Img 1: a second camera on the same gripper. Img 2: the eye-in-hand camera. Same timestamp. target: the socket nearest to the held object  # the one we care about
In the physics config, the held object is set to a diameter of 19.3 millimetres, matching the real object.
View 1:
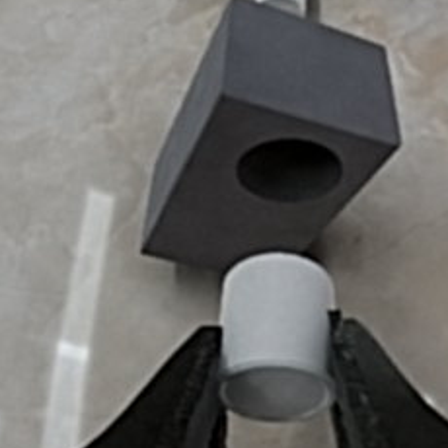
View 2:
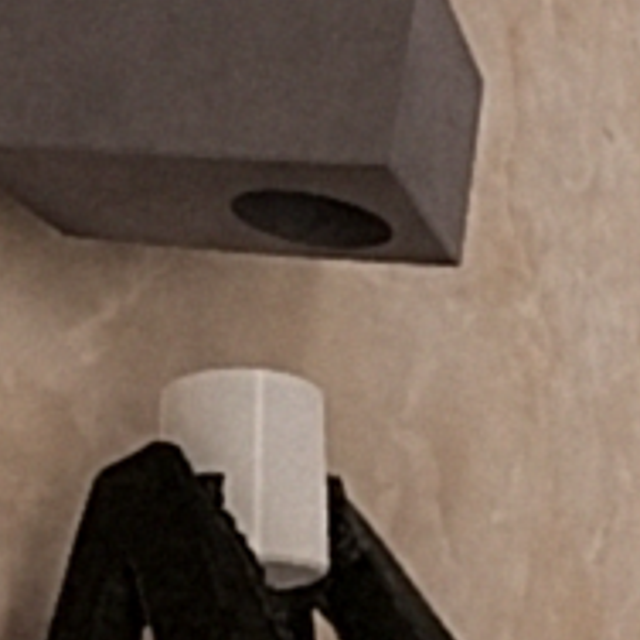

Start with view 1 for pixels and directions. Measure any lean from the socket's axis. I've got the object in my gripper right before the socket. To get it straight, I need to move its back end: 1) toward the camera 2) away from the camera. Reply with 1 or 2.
2

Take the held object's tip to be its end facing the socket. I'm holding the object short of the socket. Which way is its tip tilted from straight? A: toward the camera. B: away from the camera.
B

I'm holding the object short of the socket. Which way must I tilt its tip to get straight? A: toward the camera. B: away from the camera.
A

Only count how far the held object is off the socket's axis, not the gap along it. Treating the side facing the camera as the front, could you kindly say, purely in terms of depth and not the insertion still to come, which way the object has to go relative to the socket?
Toward the front

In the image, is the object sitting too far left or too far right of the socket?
Left

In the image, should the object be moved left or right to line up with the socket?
Right

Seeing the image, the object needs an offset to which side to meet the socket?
The right
